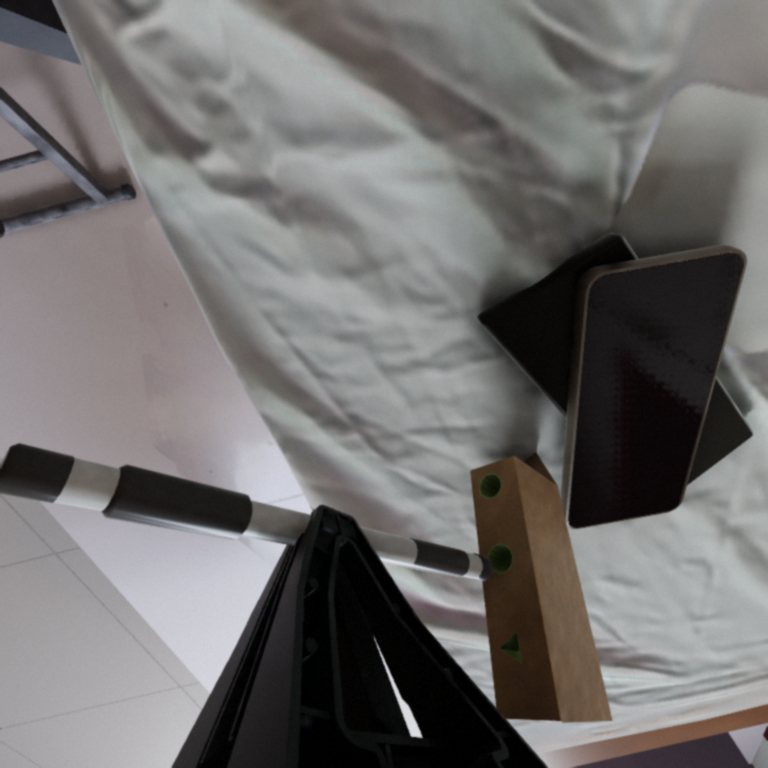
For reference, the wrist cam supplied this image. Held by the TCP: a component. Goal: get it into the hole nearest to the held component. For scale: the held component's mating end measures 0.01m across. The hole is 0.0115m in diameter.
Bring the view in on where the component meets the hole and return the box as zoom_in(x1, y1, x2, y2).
zoom_in(430, 530, 540, 640)
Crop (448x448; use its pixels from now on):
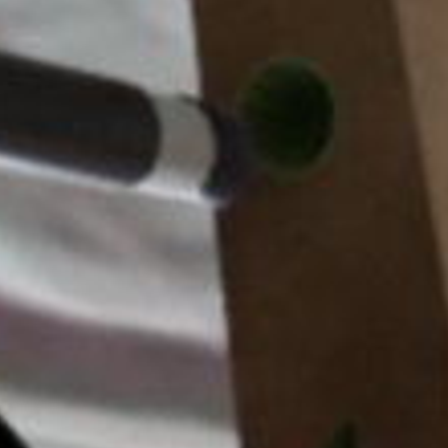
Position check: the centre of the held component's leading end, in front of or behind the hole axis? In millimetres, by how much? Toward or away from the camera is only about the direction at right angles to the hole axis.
in front, 0.7 mm
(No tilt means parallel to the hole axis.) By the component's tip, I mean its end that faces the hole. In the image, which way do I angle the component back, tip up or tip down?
Tip down
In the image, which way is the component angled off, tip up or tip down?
Tip up
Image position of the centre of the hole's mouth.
x=285, y=115
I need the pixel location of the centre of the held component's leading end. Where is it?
x=217, y=156
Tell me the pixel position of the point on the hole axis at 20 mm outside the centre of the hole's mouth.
x=182, y=74
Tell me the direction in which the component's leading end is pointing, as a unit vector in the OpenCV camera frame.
[0.70, 0.38, 0.61]
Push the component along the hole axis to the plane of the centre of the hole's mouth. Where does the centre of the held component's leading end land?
x=275, y=177
